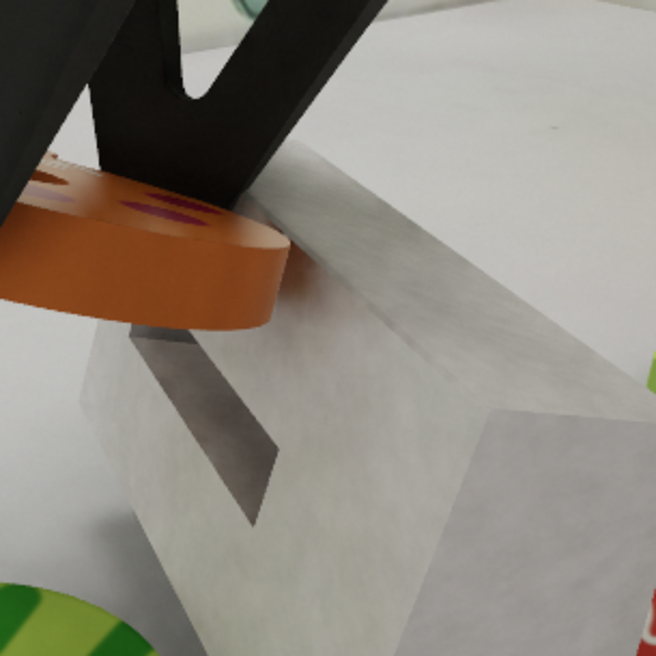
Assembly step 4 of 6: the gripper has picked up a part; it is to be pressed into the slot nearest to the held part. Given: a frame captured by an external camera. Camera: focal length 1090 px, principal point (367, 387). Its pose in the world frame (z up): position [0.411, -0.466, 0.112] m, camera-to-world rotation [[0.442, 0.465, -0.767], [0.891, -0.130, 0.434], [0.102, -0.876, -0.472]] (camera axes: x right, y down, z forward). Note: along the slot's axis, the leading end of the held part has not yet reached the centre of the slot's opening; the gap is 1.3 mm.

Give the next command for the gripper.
Tilt the part's tail end 4 degrees down in the image and 7 degrees towards the camera, pivoting on its leading end. Twist it 9 degrees clockwise, as seen from its tail end. Shift the part 1.47 cm down in the image and 2.08 cm away from the camera. Then slide it straight in.
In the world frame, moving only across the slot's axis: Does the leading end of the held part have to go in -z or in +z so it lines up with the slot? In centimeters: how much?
-z, 2.09 cm
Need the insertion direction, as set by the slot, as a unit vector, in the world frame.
[0.00, 0.97, -0.24]
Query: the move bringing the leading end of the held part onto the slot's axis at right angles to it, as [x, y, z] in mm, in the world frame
[-13.7, -5.1, -20.9]
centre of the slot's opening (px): (192, 384)
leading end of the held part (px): (270, 267)
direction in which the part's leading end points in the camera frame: [0.89, 0.16, 0.43]
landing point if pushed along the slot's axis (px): (281, 269)
